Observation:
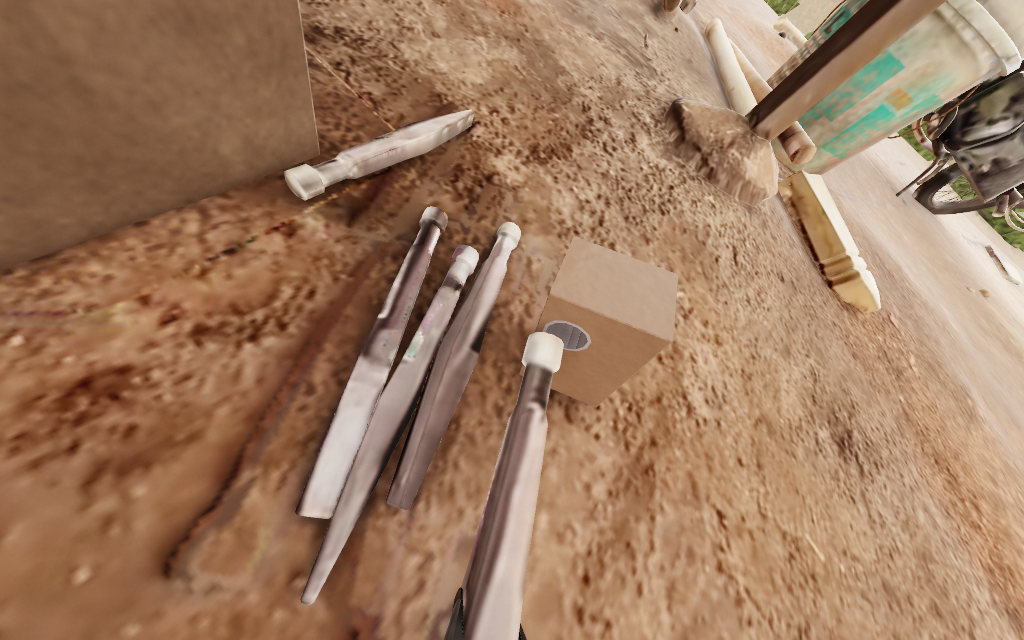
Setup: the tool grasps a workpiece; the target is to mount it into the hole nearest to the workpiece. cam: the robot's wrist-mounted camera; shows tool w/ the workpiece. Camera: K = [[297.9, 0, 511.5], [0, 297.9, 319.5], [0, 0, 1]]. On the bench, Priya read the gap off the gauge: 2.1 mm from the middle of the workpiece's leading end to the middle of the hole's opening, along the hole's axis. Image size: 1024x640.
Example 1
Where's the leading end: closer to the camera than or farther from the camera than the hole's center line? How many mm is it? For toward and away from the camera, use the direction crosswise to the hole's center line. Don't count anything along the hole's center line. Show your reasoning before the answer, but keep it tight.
Leading end at [546, 339], hole at [566, 336]
Gap along the axis ≈ 2.1 mm
Pushed straight in, it lands at [547, 336]
Its miss has a component of 6.5 px farther from the camera
Scale that way ≈ 1.03 px/mm
Offset = 6.5 / 1.03 = 6.3 mm
=> Farther, 6.3 mm

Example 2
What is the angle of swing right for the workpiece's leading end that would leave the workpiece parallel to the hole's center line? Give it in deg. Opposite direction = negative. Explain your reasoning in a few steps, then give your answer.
Leading end at [546, 339]
50 mm back along its center line: [526, 428]
If it were straight, that would be at [513, 422]
The difference has a component of 14.1 px right
At about 2.15 px/mm, that's 14.1 / 2.15 = 6.6 mm
Its tail end leans asin(6.6 / 50) = 8° that way, so its leading end points left
=> +8

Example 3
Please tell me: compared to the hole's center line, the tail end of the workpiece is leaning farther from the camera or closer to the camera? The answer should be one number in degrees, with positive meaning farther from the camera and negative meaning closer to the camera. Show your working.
Leading end at [546, 339]
50 mm back along its center line: [526, 428]
If it were straight, that would be at [513, 422]
The difference has a component of 2.2 px farther from the camera
At about 0.66 px/mm, that's 2.2 / 0.66 = 3.3 mm
Its tail end leans asin(3.3 / 50) = 4° that way, so its leading end points closer to the camera
=> +4
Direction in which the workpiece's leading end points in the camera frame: [0.25, -0.82, 0.52]
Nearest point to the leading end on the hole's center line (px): [565, 339]
